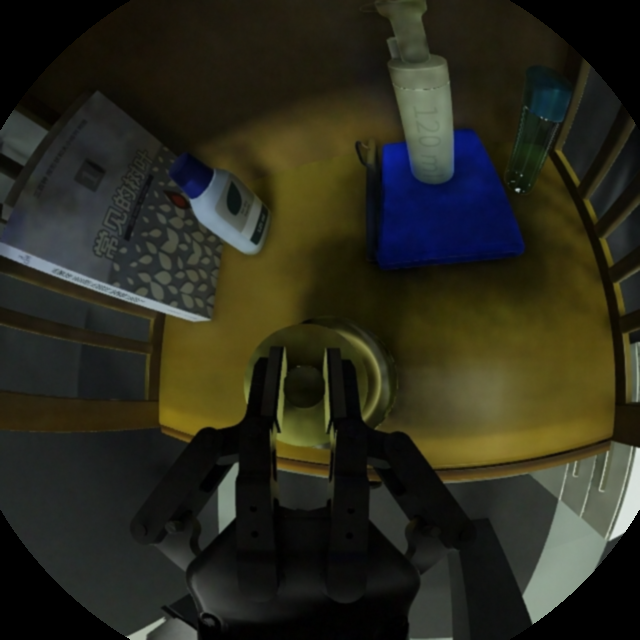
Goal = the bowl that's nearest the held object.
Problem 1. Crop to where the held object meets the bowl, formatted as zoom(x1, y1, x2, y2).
zoom(220, 250, 460, 490)
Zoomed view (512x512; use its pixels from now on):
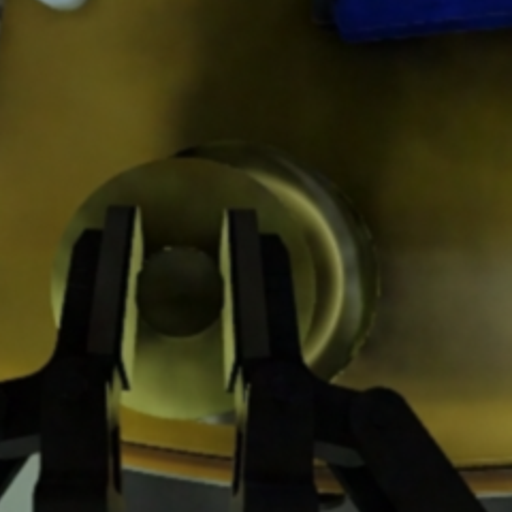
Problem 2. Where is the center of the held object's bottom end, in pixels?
[182, 289]
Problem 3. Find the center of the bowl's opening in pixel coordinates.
[217, 283]
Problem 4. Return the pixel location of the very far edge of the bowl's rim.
[100, 288]
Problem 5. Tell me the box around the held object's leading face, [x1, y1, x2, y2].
[52, 158, 314, 418]
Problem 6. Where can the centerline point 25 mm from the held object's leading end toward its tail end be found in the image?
[180, 291]
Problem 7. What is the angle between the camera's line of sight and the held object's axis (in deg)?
2°
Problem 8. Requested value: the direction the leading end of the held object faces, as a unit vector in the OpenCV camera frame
[-0.03, 0.23, 0.97]
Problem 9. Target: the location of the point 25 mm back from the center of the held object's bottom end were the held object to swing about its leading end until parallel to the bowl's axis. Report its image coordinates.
[140, 291]
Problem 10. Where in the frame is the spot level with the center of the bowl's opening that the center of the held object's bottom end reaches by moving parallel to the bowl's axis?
[206, 287]
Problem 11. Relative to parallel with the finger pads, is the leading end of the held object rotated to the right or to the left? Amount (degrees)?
right, 1°
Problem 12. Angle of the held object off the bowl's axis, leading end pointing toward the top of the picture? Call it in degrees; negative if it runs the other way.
1
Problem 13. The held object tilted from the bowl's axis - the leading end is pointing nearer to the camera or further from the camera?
further
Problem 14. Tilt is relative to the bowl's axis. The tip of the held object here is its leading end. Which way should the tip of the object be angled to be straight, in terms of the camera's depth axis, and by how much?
Toward the camera, 22°
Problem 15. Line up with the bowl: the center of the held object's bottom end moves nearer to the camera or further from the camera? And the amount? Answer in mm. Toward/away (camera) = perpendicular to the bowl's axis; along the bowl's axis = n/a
nearer, 3.7 mm
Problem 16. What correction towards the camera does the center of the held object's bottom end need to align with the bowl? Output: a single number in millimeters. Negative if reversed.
3.7
